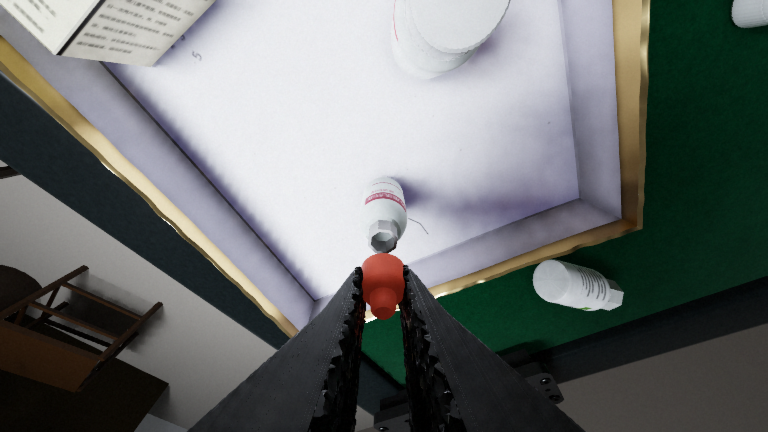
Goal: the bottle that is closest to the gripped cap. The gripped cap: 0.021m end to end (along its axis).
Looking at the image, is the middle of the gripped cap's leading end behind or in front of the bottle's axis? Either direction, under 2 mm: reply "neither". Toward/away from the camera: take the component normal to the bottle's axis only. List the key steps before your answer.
Leading end at (382, 270), bottle at (382, 242)
Gap along the axis ≈ 13.4 mm
Pushed straight on, it lands at (382, 251)
Its miss has a component of 9.0 px away from the viewer
Scale that way ≈ 1.74 px/mm
Offset = 9.0 / 1.74 = 5.2 mm
=> Behind
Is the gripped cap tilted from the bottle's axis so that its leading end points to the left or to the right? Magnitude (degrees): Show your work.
Leading end at (382, 270)
20 mm back along its center line: (383, 310)
If it were straight, that would be at (383, 309)
The difference has a component of 0.1 px to the right
At about 2.89 px/mm, that's 0.1 / 2.89 = 0.0 mm
Its rear end leans asin(0.0 / 20) = 0° that way
=> 0°
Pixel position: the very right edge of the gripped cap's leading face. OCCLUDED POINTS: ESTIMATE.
(405, 270)
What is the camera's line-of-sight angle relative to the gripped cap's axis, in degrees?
43°
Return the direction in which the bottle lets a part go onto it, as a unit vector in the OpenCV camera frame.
[-0.01, -0.47, 0.88]
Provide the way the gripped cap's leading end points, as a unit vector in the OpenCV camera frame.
[-0.01, -0.48, 0.87]
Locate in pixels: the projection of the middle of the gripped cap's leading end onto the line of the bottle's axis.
(382, 260)
